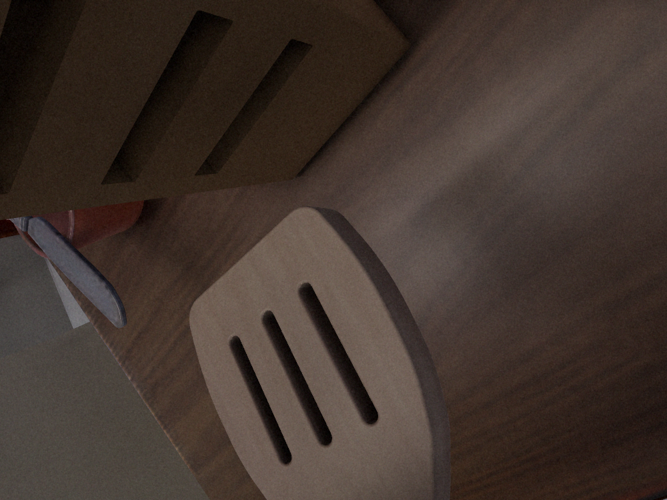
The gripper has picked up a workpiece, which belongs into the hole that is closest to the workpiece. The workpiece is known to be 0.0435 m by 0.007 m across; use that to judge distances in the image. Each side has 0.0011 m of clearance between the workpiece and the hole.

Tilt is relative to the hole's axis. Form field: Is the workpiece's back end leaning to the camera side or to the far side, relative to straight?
The back end leans 9° to the camera side.
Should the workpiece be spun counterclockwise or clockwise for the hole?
Counterclockwise
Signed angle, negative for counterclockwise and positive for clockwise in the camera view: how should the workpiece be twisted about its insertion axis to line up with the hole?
-3°
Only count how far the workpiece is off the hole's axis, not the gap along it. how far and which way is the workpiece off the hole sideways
2.8 mm left
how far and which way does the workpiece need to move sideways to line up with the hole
2.8 mm right
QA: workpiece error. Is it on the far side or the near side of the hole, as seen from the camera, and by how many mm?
Near side, 0.9 mm
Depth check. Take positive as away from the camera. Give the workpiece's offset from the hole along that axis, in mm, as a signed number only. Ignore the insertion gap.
-0.9
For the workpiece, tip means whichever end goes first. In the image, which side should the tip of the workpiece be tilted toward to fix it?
Left
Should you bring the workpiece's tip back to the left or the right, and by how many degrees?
The left, 9°
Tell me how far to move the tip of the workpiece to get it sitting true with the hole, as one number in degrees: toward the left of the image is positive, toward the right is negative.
9°
